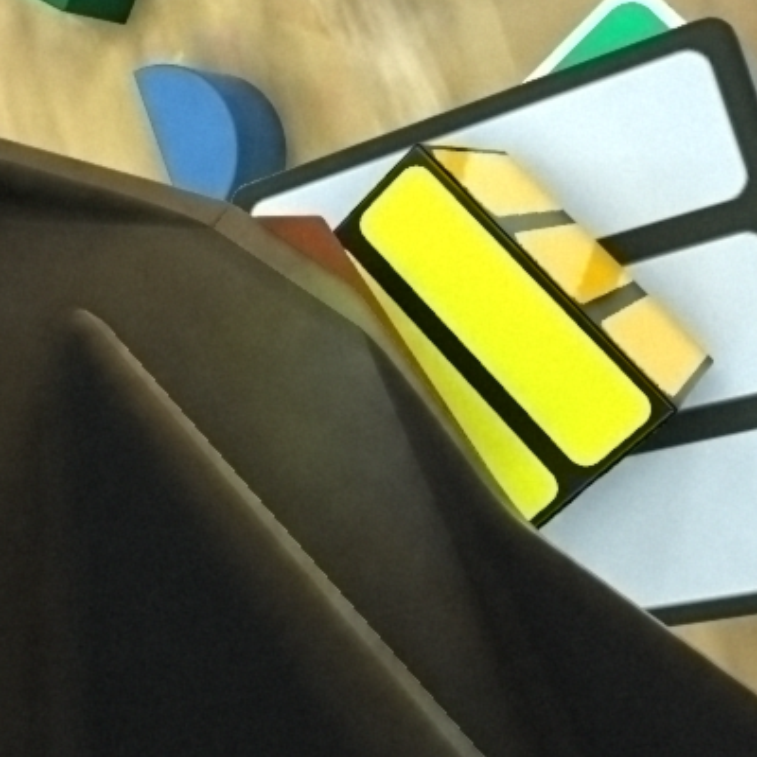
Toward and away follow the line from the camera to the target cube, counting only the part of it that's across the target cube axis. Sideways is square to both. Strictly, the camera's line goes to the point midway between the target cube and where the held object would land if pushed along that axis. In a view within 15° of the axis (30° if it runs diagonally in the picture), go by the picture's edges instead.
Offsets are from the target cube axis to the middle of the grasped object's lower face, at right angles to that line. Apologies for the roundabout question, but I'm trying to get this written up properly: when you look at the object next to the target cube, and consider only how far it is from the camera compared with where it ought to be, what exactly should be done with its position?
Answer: Move it closer to the camera

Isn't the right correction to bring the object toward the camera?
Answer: Yes

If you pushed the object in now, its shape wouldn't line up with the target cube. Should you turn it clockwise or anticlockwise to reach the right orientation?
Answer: Turn it anticlockwise.
